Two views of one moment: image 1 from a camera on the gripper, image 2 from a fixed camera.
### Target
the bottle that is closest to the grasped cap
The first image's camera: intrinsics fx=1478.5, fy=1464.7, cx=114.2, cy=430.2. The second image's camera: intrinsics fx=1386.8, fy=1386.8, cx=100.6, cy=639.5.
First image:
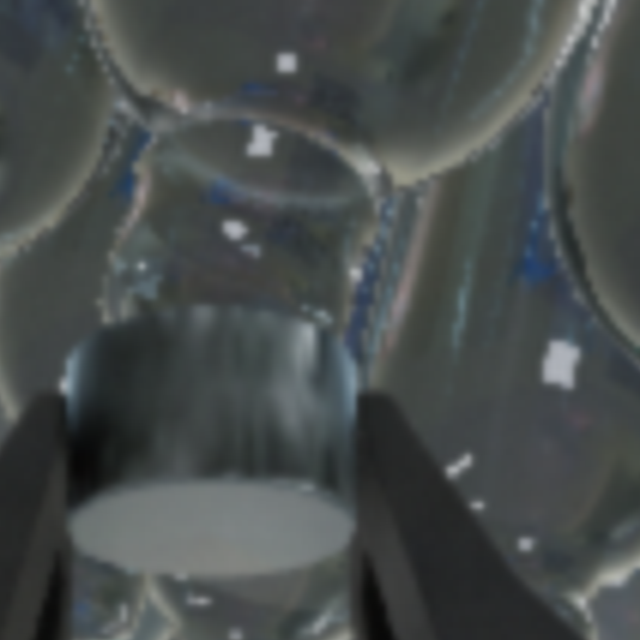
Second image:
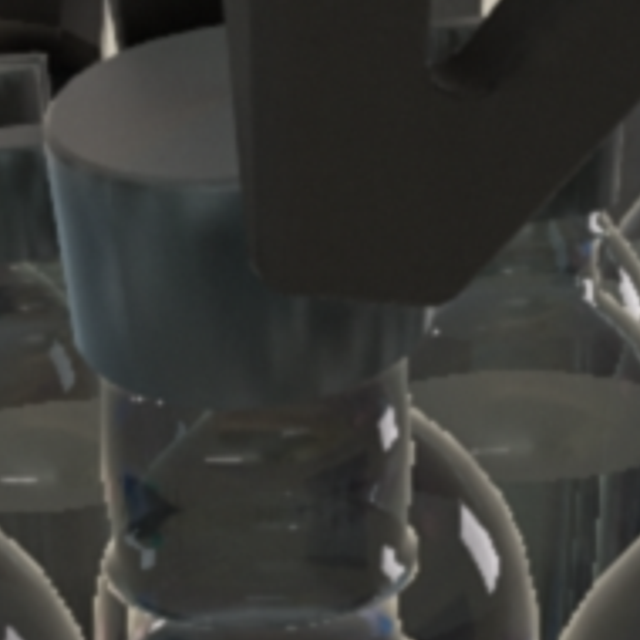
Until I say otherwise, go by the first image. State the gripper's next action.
Swing the grasped cap's rear end 15 deg to the left and 4 deg toward the viewer, pivoting on its leading end. Move the grasped cap 1 mm to the left. Then push it straight on.

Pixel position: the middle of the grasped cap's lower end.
(209, 372)

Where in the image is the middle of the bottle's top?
(215, 333)

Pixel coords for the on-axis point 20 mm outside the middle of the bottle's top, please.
(163, 505)

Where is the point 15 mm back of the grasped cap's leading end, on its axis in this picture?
(210, 514)

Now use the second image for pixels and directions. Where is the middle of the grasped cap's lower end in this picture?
(251, 308)

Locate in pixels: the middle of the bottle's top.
(251, 364)

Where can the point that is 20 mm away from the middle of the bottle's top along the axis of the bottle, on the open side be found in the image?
(240, 98)

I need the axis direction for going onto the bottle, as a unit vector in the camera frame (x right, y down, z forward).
[0.09, 0.89, 0.45]

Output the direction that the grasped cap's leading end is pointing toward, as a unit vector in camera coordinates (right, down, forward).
[0.13, 0.73, 0.67]

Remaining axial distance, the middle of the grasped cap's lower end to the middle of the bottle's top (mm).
5 mm

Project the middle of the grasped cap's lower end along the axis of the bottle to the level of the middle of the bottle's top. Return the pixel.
(253, 365)

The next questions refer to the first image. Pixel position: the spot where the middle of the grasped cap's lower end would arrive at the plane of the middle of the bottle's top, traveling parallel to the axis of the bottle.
(220, 334)

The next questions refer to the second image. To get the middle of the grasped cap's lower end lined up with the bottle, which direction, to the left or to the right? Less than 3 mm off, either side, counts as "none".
none
